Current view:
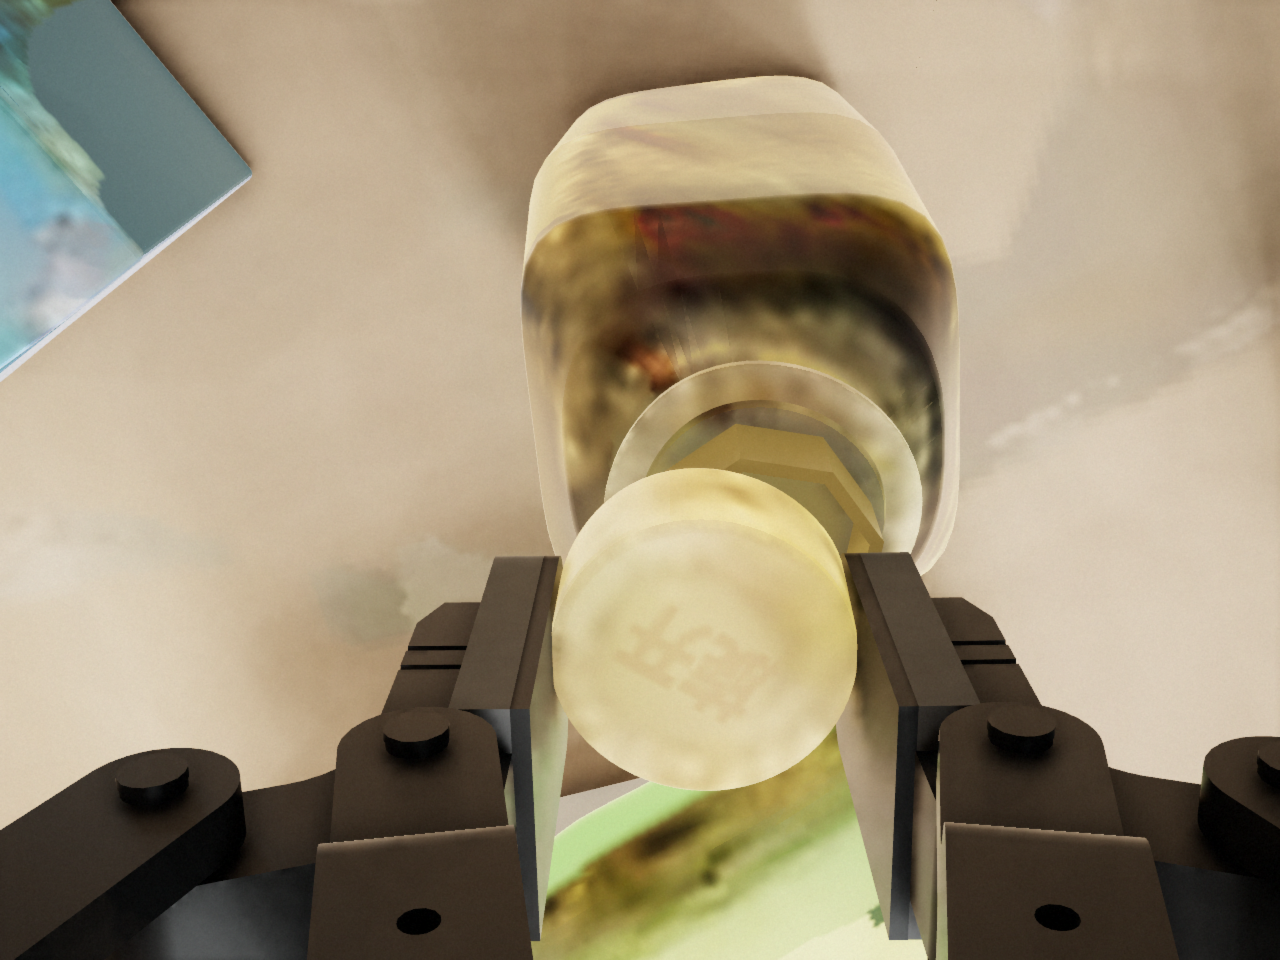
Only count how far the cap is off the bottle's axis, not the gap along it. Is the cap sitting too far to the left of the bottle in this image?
Yes
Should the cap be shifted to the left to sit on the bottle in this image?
No
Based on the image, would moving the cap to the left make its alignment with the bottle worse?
Yes
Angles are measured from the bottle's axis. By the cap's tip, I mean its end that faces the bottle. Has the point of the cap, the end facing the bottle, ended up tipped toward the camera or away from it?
Away from it
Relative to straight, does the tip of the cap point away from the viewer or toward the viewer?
away
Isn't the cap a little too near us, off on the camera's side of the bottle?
No
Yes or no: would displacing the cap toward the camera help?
Yes
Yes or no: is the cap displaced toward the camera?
No
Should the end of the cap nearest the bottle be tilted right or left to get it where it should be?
right
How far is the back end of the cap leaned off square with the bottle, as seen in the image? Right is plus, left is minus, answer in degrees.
2°
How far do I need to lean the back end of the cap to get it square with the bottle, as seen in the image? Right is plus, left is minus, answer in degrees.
-2°
